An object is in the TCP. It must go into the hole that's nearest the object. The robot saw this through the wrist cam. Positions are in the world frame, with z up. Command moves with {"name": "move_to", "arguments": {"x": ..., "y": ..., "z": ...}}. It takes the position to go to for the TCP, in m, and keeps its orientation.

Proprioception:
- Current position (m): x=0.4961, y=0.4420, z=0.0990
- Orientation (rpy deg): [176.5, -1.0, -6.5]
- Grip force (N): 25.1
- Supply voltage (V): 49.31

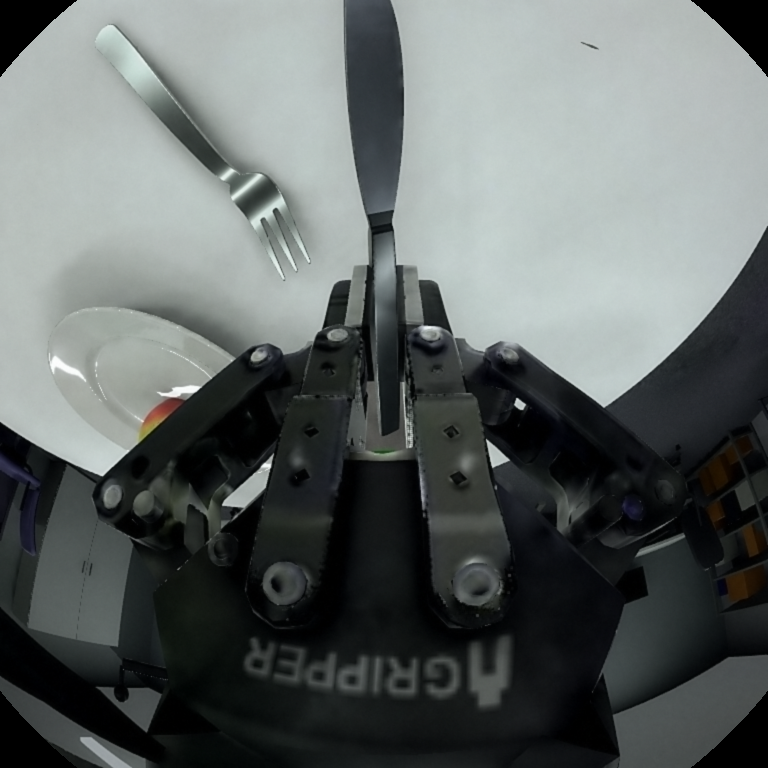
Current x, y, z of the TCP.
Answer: x=0.4961, y=0.4420, z=0.0990

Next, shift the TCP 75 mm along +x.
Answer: {"name": "move_to", "arguments": {"x": 0.5711, "y": 0.4420, "z": 0.0990}}

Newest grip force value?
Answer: 25.1 N
